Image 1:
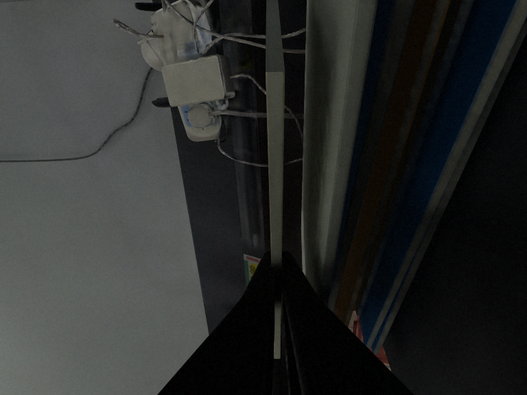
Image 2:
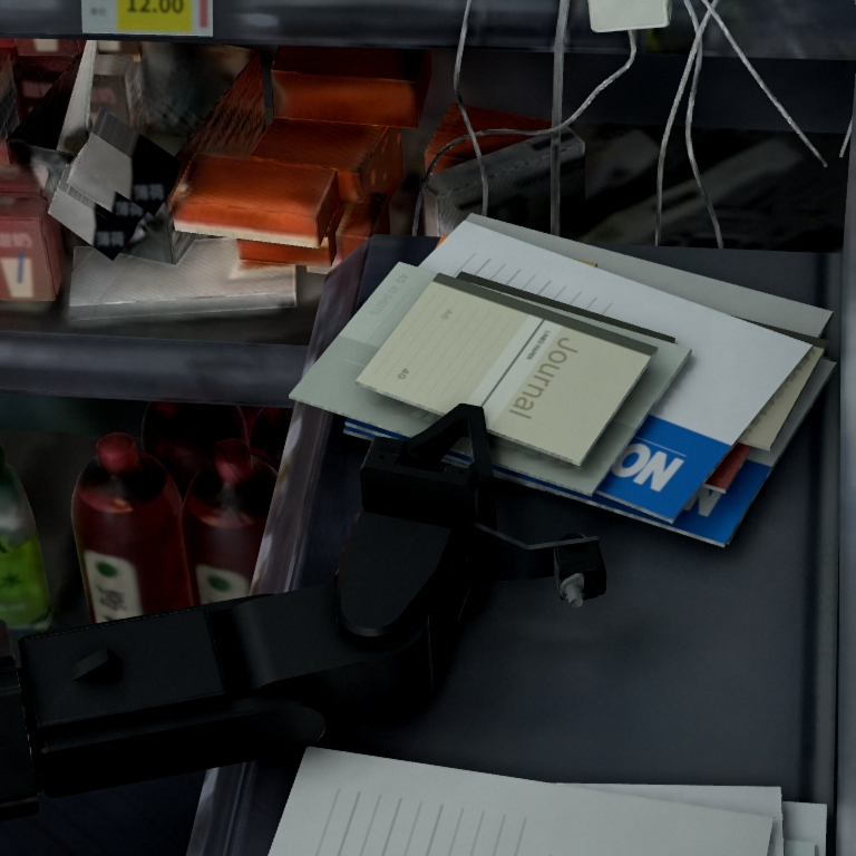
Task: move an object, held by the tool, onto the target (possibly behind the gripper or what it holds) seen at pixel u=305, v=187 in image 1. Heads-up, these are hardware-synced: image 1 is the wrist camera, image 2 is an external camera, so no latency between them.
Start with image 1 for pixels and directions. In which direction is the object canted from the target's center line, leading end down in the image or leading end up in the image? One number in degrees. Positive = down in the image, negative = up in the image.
-1
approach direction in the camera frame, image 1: [0.99, 0.00, -0.11]
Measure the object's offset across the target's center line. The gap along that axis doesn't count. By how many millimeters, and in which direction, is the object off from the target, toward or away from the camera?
24.1 mm toward the camera
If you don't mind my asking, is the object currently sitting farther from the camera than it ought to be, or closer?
closer
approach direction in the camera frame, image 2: [0.05, 0.74, 0.67]
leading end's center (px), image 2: [507, 367]
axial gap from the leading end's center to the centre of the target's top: 13.7 mm
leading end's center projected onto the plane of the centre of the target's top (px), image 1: [307, 188]
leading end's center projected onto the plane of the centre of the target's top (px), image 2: [507, 385]
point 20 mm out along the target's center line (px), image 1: [269, 187]
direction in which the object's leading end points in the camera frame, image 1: [1.00, -0.01, -0.04]
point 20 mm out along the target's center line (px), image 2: [498, 333]
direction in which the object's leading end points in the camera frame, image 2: [0.04, 0.69, 0.72]
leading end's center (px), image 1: [278, 188]
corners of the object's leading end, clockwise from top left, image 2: [439, 276], [658, 351], [579, 466], [355, 384]
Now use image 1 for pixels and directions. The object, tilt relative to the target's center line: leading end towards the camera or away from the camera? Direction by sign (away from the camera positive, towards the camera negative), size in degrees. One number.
+4
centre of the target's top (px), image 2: [499, 359]
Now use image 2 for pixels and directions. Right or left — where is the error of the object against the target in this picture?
Right
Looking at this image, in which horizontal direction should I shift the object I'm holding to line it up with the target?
To the left.
